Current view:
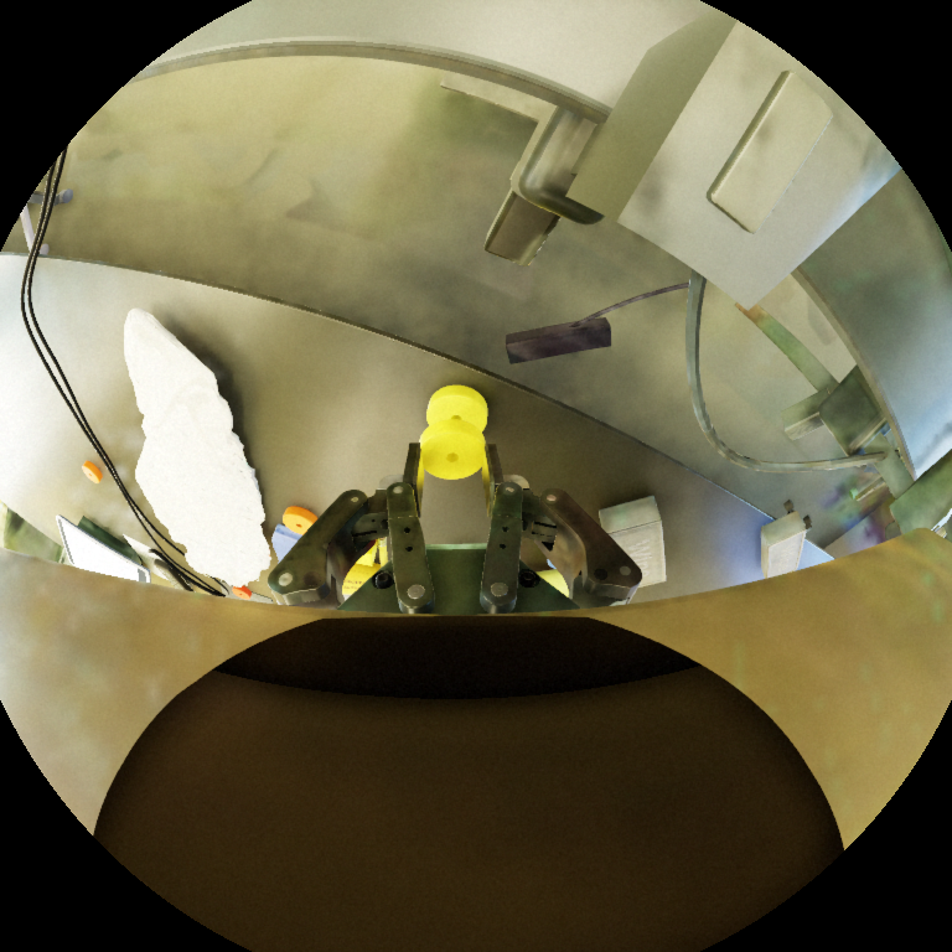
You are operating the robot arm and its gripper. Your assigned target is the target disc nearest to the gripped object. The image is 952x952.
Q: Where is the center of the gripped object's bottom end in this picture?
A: (452, 443)
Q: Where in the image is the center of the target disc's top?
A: (456, 419)
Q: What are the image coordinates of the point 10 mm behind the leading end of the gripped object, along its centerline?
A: (452, 456)
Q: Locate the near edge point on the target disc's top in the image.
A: (460, 395)
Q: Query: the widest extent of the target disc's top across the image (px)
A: 61
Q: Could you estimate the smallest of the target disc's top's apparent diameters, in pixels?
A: 46
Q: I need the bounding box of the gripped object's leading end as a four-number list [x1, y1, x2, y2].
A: [419, 418, 485, 466]
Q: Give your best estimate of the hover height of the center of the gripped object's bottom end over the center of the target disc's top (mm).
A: 20.8
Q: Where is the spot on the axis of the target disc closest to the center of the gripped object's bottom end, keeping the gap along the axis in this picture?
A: (452, 443)
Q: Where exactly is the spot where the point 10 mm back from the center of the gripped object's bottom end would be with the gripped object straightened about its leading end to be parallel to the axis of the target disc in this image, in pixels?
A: (450, 456)
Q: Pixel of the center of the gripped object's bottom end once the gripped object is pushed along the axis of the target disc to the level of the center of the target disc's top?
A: (455, 419)
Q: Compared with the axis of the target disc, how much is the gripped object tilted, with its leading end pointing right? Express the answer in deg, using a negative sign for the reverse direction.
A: -6.7
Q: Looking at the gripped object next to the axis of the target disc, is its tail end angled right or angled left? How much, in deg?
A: 6.7° right
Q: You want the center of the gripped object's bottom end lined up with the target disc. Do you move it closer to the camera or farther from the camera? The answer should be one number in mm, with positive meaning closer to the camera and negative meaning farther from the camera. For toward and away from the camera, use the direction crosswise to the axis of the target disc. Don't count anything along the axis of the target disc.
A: -0.1
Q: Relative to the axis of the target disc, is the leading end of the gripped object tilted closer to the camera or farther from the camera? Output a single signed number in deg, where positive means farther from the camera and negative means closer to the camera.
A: 1.8
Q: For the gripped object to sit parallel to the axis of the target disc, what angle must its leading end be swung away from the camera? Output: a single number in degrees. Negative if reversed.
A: -1.8
